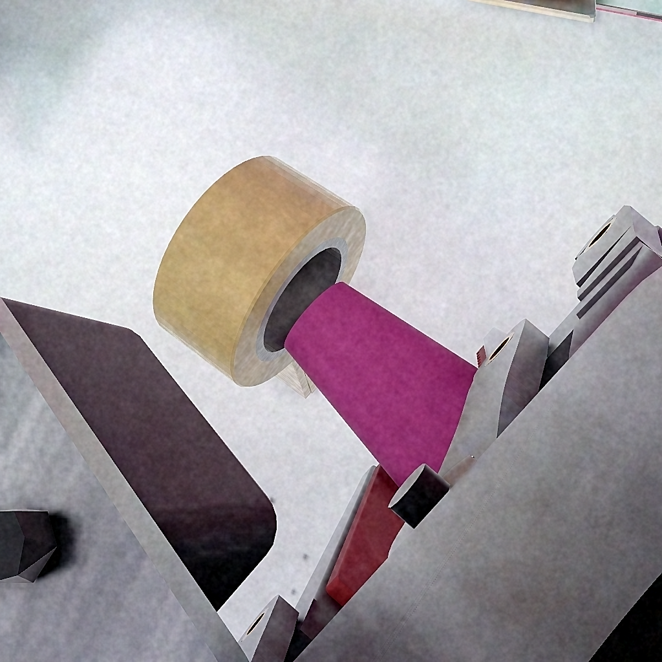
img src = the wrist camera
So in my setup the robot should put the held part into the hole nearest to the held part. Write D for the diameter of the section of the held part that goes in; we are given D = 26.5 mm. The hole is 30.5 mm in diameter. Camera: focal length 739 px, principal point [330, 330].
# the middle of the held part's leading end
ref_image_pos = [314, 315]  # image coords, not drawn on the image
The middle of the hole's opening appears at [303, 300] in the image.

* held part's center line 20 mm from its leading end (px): [376, 369]
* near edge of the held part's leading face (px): [305, 309]
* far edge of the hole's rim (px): [319, 311]
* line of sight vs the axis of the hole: 71 degrees
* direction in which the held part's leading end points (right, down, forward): [-0.74, -0.65, 0.20]
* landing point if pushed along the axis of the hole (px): [298, 304]
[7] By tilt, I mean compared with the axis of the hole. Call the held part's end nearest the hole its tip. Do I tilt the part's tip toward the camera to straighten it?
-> No.
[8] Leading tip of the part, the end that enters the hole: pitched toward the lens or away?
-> Toward the lens
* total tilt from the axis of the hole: 8 degrees
